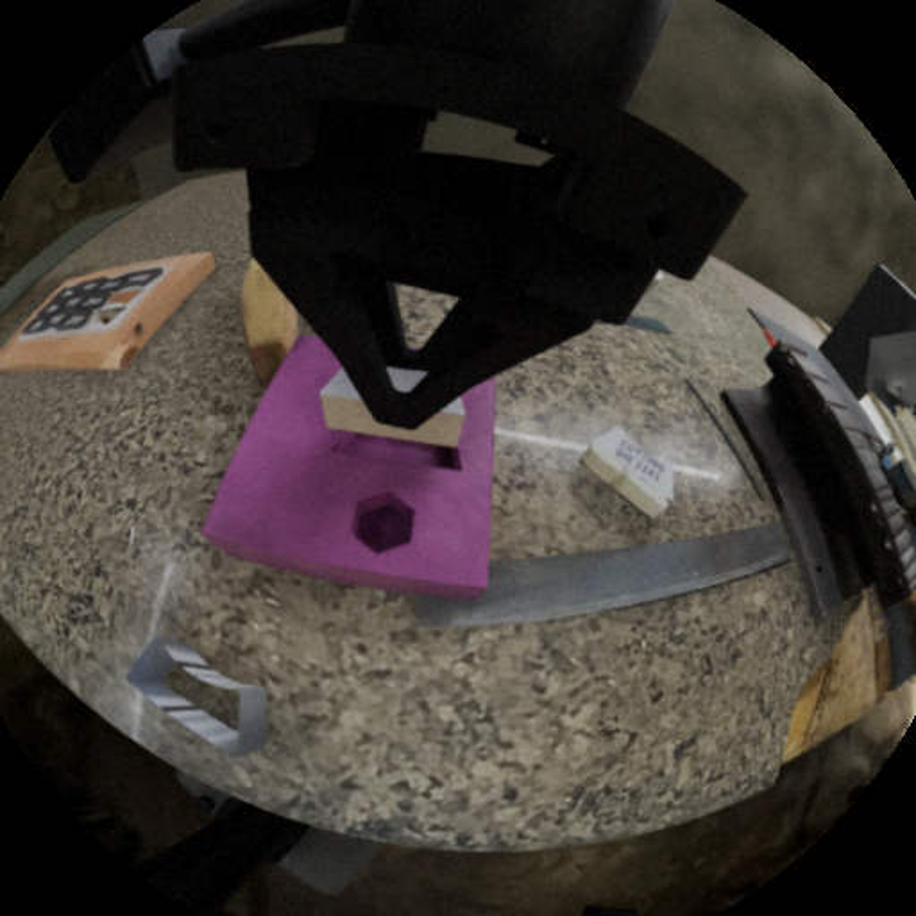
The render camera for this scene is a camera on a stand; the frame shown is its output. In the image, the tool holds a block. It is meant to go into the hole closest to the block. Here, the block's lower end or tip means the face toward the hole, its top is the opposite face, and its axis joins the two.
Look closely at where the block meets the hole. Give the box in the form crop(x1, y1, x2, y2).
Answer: crop(250, 310, 500, 560)
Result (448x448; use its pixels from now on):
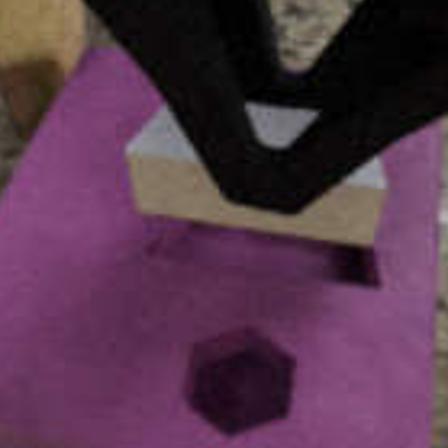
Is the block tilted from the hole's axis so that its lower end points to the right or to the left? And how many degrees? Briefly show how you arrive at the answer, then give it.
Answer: Lower end at (262, 190)
10 mm back along its center line: (262, 157)
If it were straight, that would be at (262, 157)
The difference has a component of 0.2 px to the right
At about 5.08 px/mm, that's 0.2 / 5.08 = 0.0 mm
Its top leans asin(0.0 / 10) = 0° that way
So: 0°
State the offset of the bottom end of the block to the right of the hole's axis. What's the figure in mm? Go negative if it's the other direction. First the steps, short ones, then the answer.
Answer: Lower end at (262, 190), hole at (271, 226)
Gap along the axis ≈ 12.2 mm
Pushed straight in, it lands at (261, 225)
Its miss has a component of 9.6 px to the left
Scale that way ≈ 4.48 px/mm
Offset = 9.6 / 4.48 = 2.1 mm
So: -2.1
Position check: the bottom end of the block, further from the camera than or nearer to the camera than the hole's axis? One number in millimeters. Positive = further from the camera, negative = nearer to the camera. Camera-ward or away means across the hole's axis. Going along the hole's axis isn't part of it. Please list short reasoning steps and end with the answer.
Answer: Lower end at (262, 190), hole at (271, 226)
Gap along the axis ≈ 12.2 mm
Pushed straight in, it lands at (261, 225)
Its miss has a component of 0.7 px further from the camera
Scale that way ≈ 3.54 px/mm
Offset = 0.7 / 3.54 = 0.2 mm
So: 0.2
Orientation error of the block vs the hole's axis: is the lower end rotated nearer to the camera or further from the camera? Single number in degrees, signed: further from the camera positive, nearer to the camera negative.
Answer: 0
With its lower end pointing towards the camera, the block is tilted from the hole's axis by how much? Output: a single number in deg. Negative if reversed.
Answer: 0
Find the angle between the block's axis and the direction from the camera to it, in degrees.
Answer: 41
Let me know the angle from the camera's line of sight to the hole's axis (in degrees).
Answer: 37
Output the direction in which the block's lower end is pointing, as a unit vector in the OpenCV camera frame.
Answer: [-0.15, 0.56, 0.82]
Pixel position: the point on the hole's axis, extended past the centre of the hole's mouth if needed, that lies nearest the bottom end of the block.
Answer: (272, 191)
